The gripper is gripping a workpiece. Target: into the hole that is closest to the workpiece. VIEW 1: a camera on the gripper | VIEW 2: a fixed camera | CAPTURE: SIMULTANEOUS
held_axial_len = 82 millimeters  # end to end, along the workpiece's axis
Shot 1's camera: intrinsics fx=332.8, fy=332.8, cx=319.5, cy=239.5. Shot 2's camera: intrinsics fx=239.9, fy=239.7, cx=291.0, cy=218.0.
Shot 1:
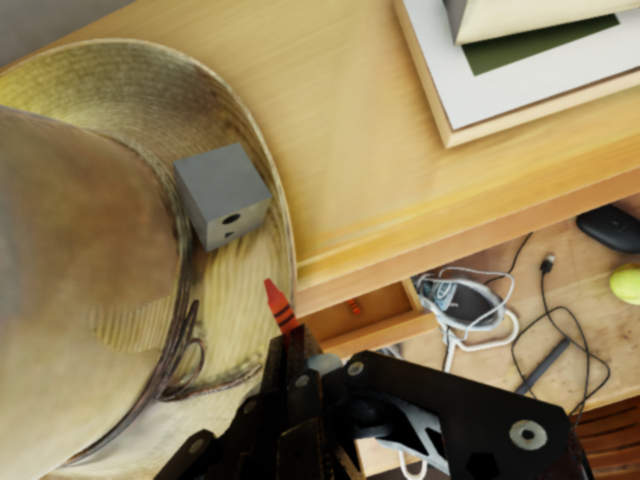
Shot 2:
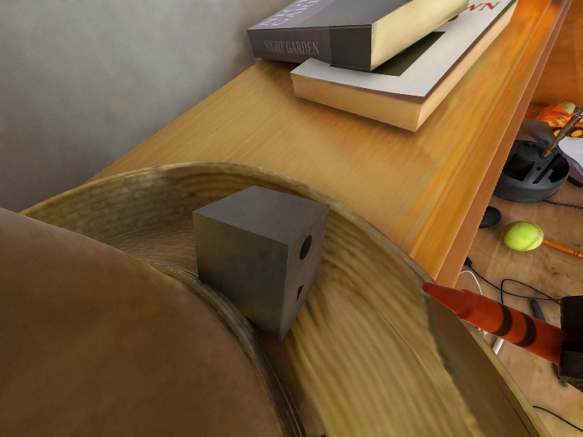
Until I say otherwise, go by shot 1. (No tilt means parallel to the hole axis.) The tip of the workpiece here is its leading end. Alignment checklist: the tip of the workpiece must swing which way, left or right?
left

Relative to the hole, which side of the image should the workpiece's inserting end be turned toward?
Left

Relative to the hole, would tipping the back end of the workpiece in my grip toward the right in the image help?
Yes

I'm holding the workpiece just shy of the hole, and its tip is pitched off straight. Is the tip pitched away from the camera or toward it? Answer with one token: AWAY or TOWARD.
TOWARD

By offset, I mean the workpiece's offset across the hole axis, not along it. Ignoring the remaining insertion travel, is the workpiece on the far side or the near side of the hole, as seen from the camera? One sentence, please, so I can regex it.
It is on the near side.

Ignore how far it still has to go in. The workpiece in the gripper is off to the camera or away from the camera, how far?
To the camera, 0.7 mm.

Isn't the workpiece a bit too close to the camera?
Yes
